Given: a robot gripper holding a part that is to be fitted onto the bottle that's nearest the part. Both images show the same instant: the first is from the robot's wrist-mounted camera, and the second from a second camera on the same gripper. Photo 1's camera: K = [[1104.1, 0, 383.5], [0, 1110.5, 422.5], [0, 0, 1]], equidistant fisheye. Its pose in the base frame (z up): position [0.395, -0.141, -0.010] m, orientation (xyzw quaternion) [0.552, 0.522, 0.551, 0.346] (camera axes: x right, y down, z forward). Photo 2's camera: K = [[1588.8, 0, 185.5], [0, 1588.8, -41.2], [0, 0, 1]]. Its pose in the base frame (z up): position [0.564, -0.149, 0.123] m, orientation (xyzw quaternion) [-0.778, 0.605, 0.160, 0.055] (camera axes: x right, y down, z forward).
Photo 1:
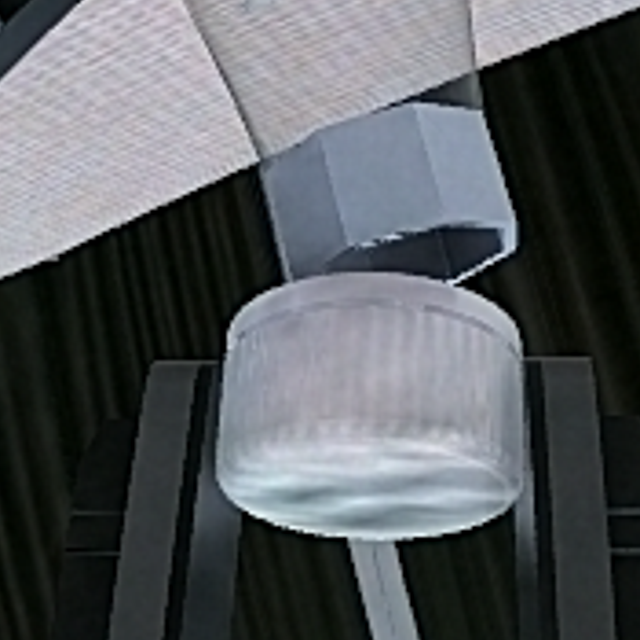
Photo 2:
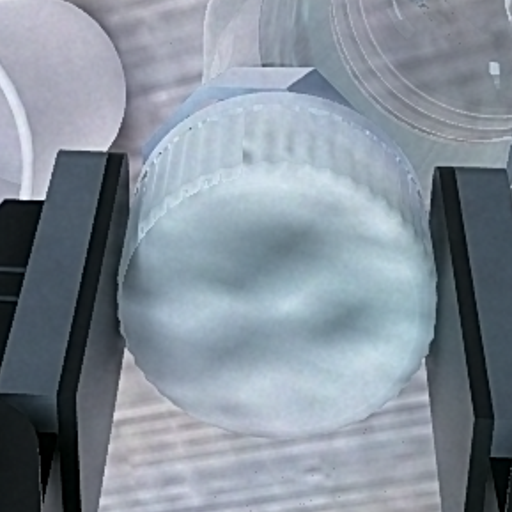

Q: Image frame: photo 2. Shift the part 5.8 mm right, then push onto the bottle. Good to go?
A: Not yet. That move goes the wrong way. Swing the part's rear end 14° left and 15° toward the top of the picture, pivoting on its leading end. Shift the part 5.8 mm left. Then guide it straight on.
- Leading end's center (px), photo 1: (374, 346)
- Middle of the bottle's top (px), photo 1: (408, 266)
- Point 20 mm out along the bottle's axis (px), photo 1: (455, 443)
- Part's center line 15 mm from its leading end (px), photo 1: (370, 478)
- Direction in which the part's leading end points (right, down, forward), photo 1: [0.02, -0.92, 0.39]
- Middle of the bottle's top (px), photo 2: (246, 195)
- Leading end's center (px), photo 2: (278, 222)
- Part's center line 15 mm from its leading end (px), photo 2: (276, 303)
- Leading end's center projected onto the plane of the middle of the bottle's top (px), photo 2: (296, 204)
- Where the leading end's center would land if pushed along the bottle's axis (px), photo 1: (356, 278)
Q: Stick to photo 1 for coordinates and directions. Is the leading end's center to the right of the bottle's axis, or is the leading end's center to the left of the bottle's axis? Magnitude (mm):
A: Left, 5.8 mm
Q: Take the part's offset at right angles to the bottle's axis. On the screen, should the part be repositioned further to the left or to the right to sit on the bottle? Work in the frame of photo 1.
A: It should be repositioned further to the right.
